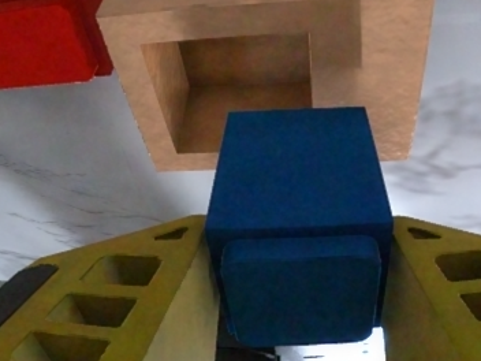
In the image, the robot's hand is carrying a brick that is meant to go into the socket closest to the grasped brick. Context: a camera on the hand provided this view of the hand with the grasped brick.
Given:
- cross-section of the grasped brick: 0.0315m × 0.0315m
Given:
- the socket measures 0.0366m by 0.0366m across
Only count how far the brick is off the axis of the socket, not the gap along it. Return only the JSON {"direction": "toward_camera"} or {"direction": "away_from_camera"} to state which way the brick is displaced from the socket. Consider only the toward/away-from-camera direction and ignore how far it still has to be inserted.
{"direction": "away_from_camera"}
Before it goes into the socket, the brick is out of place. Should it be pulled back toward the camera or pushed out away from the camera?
Pulled back
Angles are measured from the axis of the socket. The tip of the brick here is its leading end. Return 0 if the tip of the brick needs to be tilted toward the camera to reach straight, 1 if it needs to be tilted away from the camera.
0
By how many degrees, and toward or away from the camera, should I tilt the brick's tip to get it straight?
14.7 degrees, toward the camera.
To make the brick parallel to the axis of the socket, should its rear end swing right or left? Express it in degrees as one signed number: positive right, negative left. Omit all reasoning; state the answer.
1.5
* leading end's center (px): (299, 164)
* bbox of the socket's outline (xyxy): [139, 31, 315, 154]
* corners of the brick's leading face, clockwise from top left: (227, 111), (365, 105), (360, 209), (241, 213)
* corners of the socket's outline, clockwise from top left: (139, 44), (309, 31), (315, 147), (176, 154)
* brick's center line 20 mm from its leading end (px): (300, 220)
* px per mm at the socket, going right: 4.3
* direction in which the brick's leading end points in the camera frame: [-0.01, -0.50, 0.86]
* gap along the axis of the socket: 7.1 mm
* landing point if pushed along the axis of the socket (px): (298, 142)
